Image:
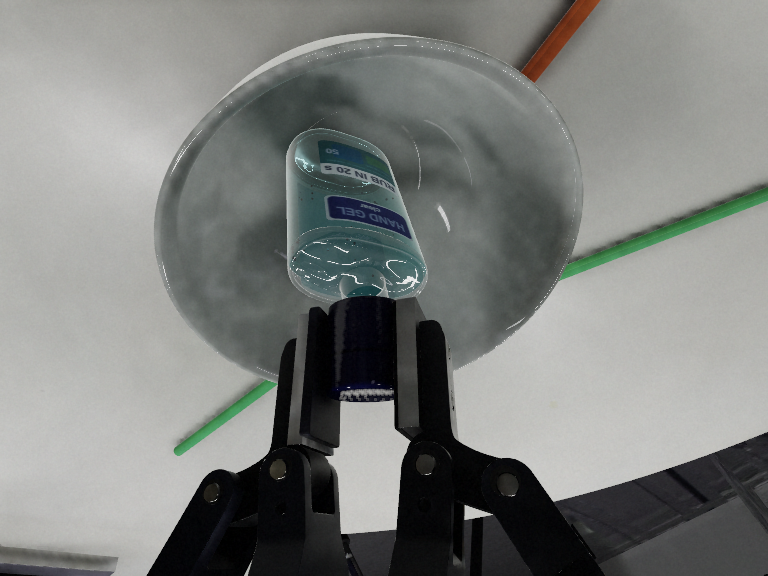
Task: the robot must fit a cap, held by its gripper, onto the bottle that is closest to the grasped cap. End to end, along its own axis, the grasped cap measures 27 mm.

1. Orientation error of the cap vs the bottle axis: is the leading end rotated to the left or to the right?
right

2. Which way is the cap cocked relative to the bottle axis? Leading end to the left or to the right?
right

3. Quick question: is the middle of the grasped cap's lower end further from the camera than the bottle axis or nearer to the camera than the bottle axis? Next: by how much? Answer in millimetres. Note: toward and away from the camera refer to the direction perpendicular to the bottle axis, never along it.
nearer, 2.4 mm

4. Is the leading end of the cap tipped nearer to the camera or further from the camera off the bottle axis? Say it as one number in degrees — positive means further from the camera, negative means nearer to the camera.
-23.8

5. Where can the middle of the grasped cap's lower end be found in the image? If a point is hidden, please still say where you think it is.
(367, 309)

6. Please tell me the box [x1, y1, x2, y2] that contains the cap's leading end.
[328, 295, 405, 322]

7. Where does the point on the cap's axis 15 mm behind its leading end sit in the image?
(367, 356)

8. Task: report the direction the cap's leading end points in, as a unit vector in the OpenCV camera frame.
[-0.02, -0.92, 0.39]

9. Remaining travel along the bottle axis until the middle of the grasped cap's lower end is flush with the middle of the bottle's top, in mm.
14.4 mm

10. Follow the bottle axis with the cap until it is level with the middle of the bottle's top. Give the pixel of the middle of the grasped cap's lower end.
(361, 279)
